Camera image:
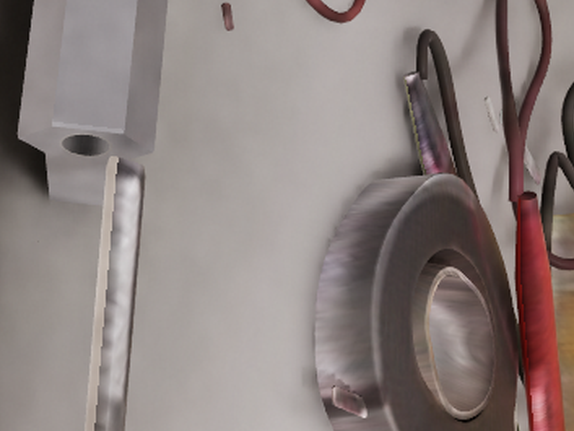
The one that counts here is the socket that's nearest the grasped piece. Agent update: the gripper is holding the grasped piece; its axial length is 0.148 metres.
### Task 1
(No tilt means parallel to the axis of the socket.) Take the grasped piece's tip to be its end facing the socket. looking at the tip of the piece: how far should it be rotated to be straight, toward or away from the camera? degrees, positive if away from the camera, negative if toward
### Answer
+4.6°
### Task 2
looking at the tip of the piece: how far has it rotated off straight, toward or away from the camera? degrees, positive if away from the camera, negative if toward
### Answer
-4.6°
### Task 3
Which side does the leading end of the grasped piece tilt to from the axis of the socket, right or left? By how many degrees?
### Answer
Left, 0.8 deg
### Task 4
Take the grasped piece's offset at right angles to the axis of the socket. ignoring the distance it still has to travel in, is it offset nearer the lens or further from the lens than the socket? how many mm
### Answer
nearer the lens, 2 mm
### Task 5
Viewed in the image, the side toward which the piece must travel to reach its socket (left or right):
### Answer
Left
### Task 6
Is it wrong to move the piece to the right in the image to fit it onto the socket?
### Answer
Yes
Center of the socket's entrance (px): (85, 145)
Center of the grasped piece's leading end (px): (126, 156)
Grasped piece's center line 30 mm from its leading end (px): (108, 367)
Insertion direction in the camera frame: [0.09, -0.96, 0.27]
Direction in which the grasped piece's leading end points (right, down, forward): [0.08, -0.98, 0.19]
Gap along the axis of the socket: 2 mm
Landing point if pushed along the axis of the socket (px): (127, 145)
